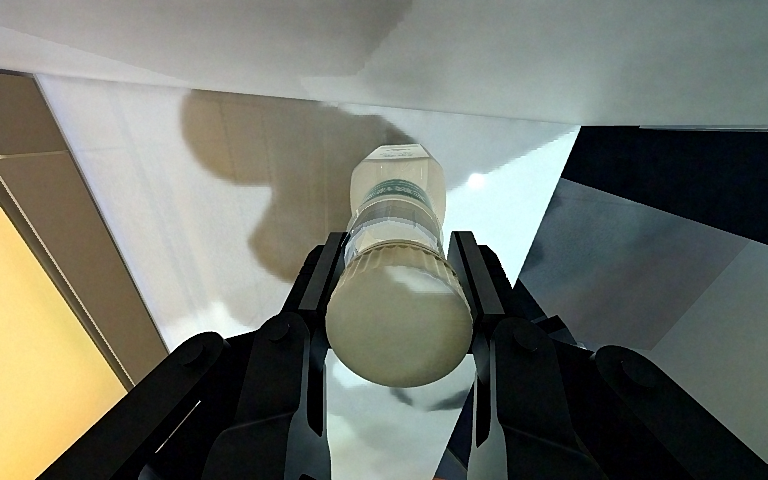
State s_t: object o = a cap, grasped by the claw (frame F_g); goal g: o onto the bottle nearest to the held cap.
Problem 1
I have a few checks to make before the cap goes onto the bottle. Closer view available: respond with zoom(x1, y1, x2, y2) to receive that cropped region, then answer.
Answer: zoom(290, 170, 510, 390)
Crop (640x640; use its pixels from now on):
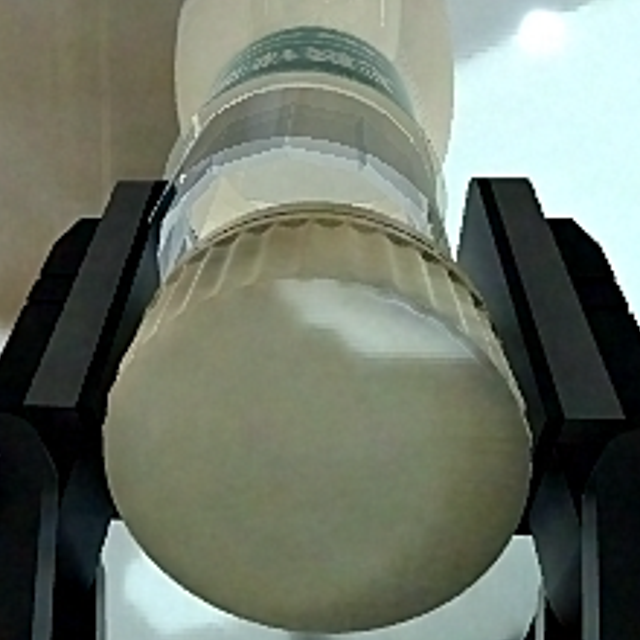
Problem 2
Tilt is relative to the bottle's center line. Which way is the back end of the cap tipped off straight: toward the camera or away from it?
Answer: The back end is tipped toward the camera.
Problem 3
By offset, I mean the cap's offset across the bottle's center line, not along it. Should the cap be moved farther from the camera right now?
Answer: No
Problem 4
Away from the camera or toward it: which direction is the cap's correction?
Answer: Toward the camera.
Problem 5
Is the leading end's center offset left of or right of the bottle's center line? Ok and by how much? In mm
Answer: 3.3 mm right
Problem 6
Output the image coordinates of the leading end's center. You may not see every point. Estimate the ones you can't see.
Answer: (317, 366)
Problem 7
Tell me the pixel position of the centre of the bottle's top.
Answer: (295, 280)
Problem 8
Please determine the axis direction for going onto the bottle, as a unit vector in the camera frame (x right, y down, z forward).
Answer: [0.08, -0.44, 0.89]
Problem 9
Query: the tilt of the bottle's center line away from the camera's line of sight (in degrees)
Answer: 33
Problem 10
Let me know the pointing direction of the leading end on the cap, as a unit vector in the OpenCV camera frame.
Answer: [0.09, -0.30, 0.95]
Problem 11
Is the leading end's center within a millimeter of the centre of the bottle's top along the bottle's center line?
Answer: no
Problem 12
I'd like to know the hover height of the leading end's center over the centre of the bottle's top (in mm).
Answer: 7.6
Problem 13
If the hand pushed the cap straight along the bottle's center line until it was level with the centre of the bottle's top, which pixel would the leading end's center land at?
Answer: (318, 327)
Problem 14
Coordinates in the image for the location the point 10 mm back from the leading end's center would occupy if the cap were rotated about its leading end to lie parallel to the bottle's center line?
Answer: (314, 428)
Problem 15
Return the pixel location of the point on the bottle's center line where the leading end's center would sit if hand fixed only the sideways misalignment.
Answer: (291, 316)
